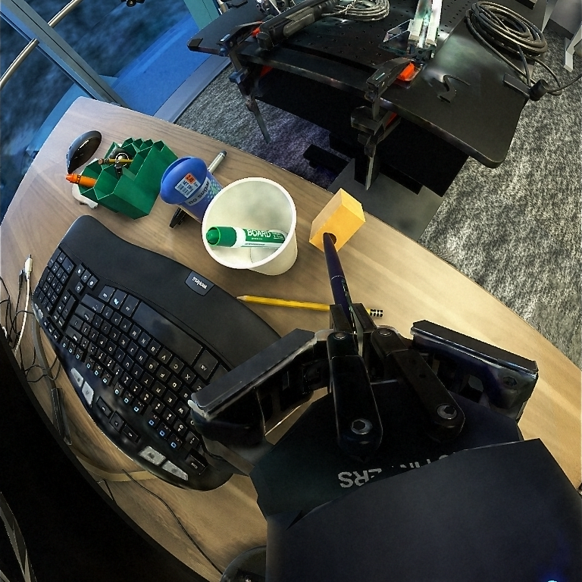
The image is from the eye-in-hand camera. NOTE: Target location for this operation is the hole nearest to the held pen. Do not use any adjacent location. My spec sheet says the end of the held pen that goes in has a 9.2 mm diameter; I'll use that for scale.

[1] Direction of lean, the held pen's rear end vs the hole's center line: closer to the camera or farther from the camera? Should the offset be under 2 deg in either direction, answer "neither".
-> neither

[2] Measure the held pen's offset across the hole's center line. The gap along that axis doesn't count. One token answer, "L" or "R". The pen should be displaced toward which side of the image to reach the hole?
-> R

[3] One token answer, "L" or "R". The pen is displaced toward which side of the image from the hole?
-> L

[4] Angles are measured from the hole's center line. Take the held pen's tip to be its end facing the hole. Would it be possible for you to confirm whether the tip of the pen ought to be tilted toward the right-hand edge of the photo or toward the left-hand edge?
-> It ought to be tilted toward the right-hand edge.

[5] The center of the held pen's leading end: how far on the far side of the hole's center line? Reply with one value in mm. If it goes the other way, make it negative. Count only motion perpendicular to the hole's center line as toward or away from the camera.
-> -8.0

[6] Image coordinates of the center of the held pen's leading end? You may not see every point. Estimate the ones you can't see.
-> (325, 234)

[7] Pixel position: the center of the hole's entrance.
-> (328, 239)

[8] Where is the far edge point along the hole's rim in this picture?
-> (328, 246)

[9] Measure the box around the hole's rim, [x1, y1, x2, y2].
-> [321, 232, 336, 246]

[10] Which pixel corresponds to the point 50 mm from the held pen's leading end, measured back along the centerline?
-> (333, 265)

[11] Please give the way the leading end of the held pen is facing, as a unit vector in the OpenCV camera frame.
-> [-0.02, -0.61, 0.80]

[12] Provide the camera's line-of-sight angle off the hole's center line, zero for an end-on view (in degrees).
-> 26 deg

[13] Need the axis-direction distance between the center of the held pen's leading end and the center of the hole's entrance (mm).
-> 7.0 mm

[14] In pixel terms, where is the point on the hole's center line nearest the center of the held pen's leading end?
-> (328, 243)

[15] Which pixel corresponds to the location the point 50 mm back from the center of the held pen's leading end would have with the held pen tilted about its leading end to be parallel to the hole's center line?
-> (323, 264)

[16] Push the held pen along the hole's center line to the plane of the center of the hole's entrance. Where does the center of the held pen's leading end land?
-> (326, 231)
